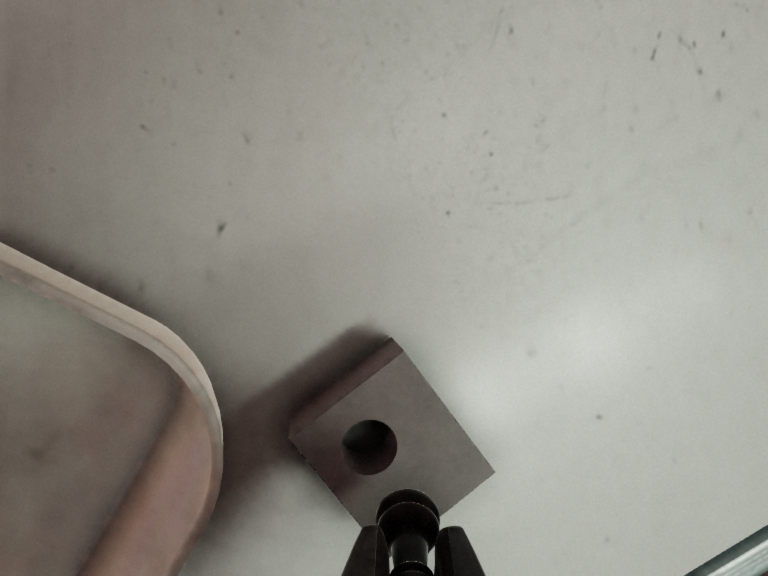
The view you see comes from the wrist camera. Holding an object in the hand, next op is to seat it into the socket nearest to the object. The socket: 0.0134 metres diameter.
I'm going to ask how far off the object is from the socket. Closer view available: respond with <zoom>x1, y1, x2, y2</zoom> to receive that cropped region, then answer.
<zoom>270, 336, 510, 576</zoom>
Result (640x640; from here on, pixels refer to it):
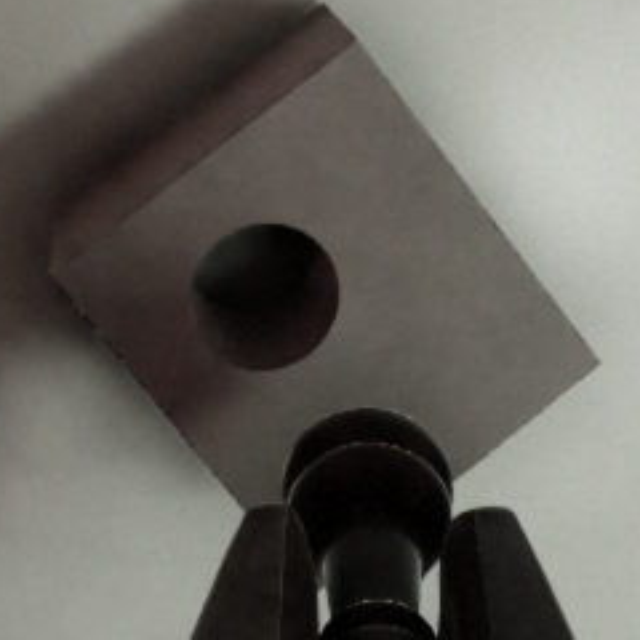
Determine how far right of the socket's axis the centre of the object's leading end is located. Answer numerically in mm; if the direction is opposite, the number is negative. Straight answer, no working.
3.2
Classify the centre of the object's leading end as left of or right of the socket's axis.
Right
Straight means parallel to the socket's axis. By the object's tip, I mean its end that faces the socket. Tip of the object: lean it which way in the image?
Left
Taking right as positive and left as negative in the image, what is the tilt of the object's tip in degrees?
11°
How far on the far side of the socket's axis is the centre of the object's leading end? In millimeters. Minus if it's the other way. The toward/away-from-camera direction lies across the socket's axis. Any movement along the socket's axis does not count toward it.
8.1
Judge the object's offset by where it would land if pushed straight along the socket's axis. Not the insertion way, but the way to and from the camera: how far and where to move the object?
8.1 mm closer to the camera
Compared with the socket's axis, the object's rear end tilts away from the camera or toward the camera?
Away
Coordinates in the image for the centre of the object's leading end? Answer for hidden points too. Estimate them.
(366, 476)
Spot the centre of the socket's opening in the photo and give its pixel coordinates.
(264, 297)
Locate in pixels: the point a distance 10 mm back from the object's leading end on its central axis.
(372, 575)
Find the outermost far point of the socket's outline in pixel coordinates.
(288, 366)
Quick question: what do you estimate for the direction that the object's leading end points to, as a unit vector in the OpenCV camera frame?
[0.00, -0.26, 0.97]
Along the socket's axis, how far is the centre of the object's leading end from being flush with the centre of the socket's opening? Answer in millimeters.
19.3 mm
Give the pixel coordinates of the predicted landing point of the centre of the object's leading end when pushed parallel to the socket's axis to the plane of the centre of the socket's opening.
(326, 368)
